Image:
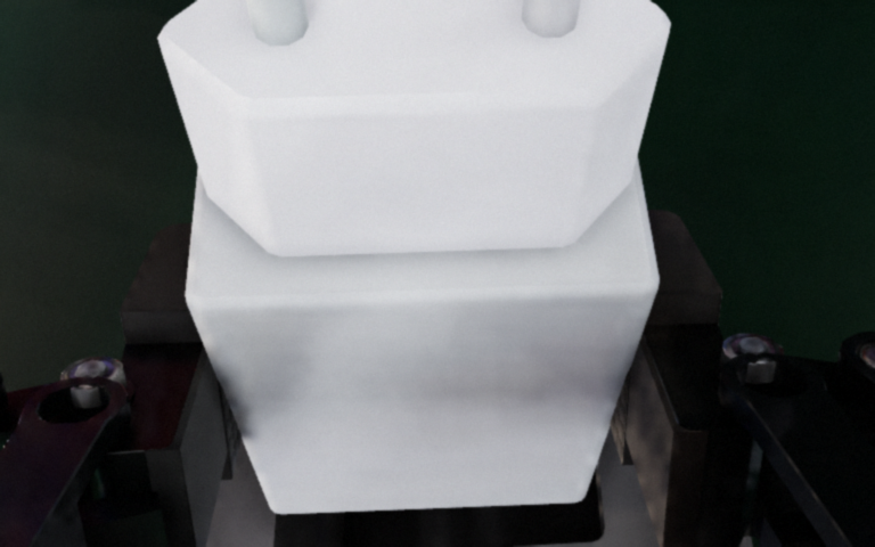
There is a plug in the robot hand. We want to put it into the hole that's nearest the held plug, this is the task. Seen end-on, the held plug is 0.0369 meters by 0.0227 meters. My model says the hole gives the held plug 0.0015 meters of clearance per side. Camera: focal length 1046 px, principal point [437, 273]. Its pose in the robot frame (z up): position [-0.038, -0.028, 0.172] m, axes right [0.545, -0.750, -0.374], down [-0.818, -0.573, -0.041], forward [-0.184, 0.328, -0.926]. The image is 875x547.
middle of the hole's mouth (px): [435, 449]
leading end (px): [425, 420]
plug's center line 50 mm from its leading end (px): [419, 170]
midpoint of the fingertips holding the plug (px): [422, 311]
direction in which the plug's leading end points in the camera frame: [0.00, 0.53, 0.85]
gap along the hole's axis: 5 mm
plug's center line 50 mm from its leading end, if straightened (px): [328, 169]
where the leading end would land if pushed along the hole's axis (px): [431, 436]
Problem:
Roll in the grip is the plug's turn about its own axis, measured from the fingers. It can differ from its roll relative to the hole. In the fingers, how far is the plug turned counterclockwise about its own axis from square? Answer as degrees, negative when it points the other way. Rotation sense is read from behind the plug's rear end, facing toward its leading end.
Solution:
0
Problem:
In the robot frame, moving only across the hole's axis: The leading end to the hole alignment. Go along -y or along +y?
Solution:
-y
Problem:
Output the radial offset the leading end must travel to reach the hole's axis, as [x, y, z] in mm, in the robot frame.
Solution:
[-0.7, -1.5, 0.7]
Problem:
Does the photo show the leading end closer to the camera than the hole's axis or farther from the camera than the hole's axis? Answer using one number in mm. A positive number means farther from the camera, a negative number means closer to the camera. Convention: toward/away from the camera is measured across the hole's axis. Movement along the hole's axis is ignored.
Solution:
2
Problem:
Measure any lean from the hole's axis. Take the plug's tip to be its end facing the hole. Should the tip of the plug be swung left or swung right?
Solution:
It should be swung right.
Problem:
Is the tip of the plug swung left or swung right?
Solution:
It's swung left.
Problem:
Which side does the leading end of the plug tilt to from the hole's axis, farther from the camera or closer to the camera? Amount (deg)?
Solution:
farther, 3°
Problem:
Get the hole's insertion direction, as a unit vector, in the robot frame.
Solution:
[-0.51, -0.14, -0.85]
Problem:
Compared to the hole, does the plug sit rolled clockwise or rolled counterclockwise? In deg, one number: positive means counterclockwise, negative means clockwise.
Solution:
2
